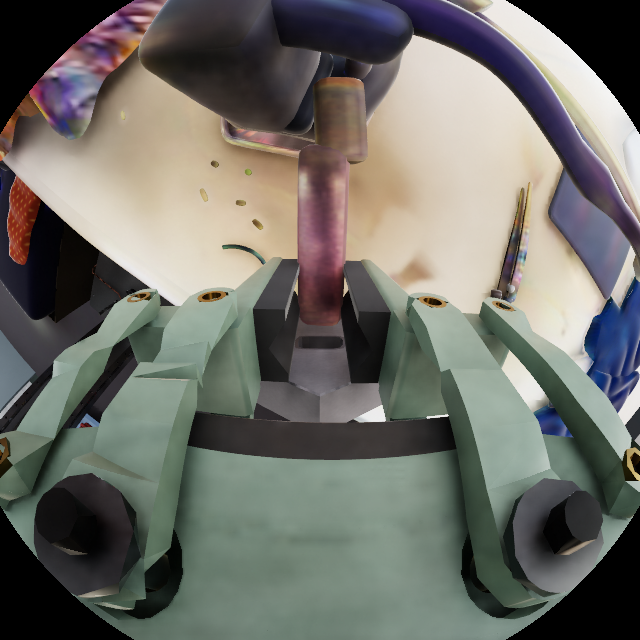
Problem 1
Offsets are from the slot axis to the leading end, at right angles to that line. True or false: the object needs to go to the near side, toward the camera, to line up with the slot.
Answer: True
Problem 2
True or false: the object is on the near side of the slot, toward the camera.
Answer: False
